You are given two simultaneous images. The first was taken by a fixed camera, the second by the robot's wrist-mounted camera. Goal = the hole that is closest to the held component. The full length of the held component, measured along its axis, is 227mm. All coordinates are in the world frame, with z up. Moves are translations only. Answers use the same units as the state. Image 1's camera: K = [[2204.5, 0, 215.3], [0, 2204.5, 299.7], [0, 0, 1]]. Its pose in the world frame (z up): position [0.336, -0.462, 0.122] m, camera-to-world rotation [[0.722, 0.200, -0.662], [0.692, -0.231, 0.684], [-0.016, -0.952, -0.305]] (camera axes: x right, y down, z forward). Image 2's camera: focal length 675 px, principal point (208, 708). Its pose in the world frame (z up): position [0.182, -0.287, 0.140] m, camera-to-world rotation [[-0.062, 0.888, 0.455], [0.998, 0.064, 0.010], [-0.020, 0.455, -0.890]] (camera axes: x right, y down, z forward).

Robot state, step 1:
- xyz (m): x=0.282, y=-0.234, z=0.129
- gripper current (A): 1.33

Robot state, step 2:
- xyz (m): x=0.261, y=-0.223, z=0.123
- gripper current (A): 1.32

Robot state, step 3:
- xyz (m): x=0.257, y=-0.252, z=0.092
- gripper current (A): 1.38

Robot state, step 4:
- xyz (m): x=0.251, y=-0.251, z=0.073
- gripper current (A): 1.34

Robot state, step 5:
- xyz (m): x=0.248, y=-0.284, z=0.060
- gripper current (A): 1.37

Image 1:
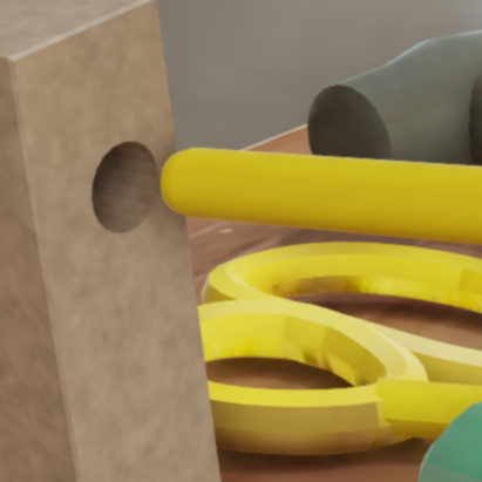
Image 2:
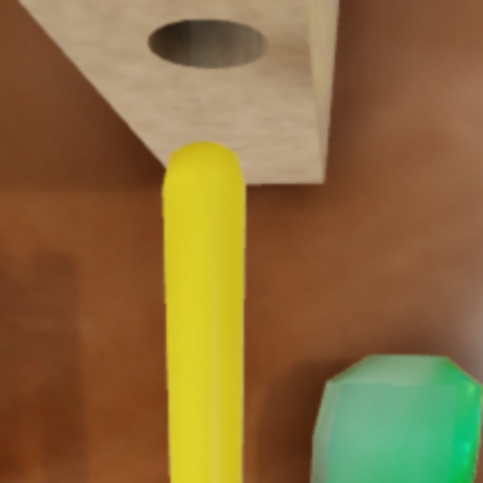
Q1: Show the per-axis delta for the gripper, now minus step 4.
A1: x=-0.003, y=-0.033, z=-0.013

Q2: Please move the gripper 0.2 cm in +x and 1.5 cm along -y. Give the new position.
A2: x=0.250, y=-0.299, z=0.060

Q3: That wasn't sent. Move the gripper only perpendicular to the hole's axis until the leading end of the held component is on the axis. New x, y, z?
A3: x=0.248, y=-0.284, z=0.058
